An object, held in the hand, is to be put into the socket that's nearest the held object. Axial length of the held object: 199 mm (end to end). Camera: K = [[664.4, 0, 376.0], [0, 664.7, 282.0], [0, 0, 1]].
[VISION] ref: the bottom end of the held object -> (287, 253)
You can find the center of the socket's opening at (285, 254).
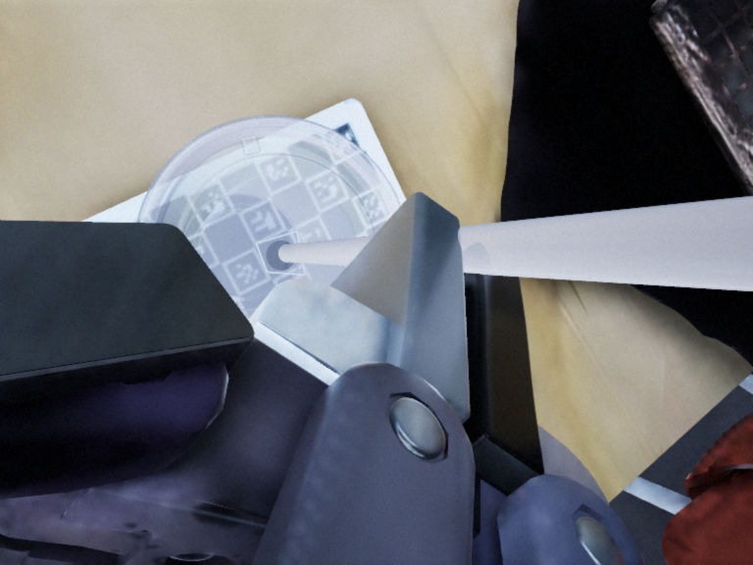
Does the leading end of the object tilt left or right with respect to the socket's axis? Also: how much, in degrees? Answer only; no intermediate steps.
0.5° right
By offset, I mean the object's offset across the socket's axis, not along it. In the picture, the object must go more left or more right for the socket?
More right
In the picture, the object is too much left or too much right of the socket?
Too much left
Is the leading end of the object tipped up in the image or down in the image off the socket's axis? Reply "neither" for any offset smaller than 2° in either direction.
neither
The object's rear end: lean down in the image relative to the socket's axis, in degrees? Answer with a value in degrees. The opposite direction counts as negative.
-0.3
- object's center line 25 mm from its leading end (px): (300, 253)
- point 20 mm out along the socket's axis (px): (295, 254)
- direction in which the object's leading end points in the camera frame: [-0.28, -0.04, 0.96]
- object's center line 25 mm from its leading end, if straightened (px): (301, 253)
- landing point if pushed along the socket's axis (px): (278, 253)
